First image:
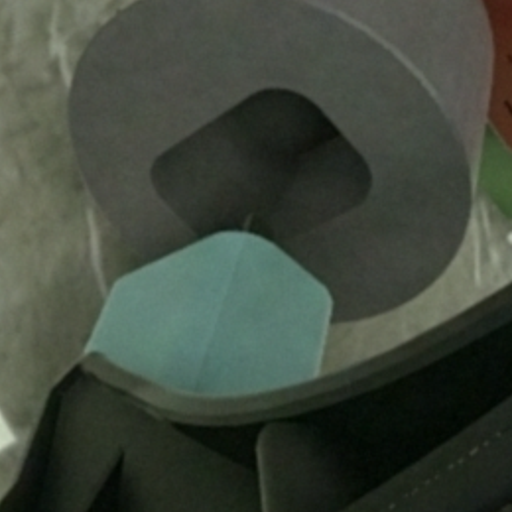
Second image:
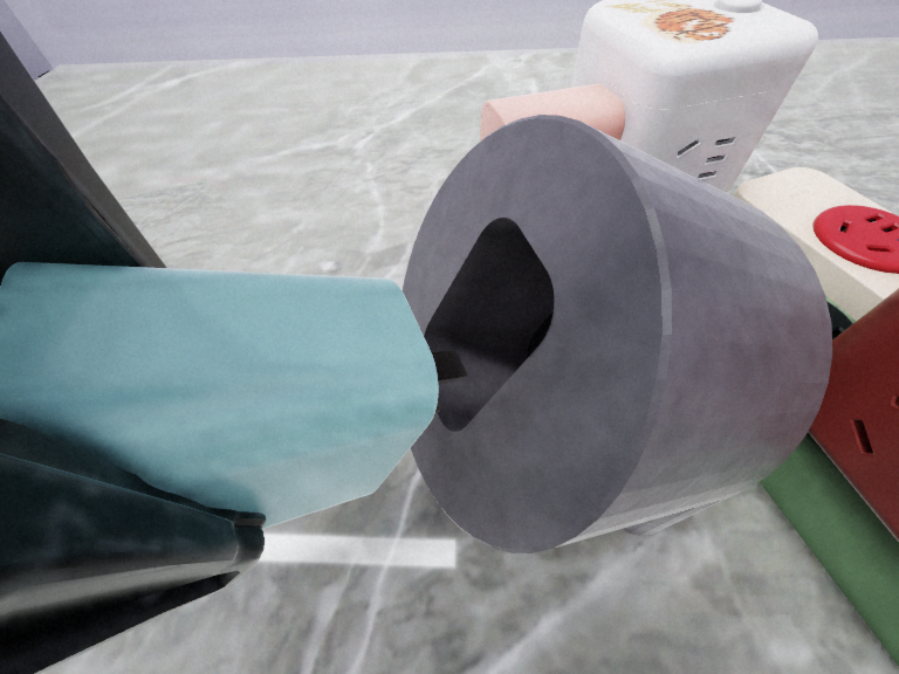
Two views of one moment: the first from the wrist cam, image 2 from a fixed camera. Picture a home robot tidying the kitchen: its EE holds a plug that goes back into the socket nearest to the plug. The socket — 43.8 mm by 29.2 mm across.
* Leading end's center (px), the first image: (239, 231)
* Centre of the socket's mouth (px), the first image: (255, 180)
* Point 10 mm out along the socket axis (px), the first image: (237, 214)
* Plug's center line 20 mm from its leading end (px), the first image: (212, 314)
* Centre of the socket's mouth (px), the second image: (472, 331)
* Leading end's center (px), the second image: (448, 382)
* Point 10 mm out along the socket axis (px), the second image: (429, 327)
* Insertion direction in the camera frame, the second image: [0.86, 0.06, 0.50]
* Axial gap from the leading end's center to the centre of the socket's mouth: 3 mm
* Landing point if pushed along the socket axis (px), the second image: (462, 382)
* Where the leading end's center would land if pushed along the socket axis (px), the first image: (245, 220)
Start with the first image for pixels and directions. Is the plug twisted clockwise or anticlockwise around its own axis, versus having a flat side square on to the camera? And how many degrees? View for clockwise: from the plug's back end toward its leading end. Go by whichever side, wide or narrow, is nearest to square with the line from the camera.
33 deg clockwise
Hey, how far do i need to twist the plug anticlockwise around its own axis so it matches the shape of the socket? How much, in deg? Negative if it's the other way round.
1
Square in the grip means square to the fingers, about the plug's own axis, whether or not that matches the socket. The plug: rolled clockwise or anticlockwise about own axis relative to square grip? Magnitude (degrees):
0 deg
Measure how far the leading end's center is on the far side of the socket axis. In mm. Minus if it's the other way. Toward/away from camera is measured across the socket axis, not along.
11
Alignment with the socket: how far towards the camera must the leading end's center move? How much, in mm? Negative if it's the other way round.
11
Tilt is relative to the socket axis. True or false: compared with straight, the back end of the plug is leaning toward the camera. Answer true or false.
false
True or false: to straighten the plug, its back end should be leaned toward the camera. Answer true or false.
true
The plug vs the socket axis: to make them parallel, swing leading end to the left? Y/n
No
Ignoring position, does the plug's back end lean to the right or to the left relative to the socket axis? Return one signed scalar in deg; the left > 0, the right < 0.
-7
